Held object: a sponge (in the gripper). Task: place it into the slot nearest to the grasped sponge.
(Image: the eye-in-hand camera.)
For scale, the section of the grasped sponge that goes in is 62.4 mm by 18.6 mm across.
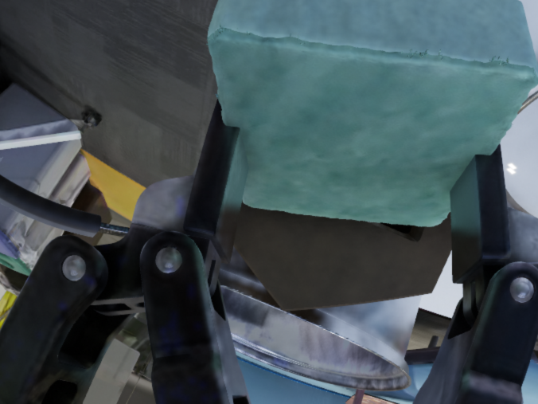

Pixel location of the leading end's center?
(343, 196)

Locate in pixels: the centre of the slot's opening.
(345, 180)

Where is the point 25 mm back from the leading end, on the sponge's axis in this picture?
(350, 161)

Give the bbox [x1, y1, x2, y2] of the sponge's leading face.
[252, 162, 431, 227]

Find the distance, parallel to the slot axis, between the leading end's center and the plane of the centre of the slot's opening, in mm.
Hard to tell from nearly end-on: roughly 0 to 15 mm. A look from the side would help.

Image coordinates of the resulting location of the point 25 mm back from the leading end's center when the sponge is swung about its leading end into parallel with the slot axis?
(349, 204)

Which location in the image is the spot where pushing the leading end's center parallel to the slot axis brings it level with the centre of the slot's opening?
(341, 193)

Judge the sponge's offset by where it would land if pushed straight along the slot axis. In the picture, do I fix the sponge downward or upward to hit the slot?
Fix it upward in the picture.

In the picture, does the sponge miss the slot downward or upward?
It misses downward in the picture.

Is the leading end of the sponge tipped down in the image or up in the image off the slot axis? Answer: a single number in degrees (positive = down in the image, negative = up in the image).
+28

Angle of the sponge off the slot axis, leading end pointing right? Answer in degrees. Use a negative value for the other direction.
-1

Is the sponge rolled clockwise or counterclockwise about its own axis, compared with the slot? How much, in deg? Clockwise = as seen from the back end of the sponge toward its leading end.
18° counterclockwise

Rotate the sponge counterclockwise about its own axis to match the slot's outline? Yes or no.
no
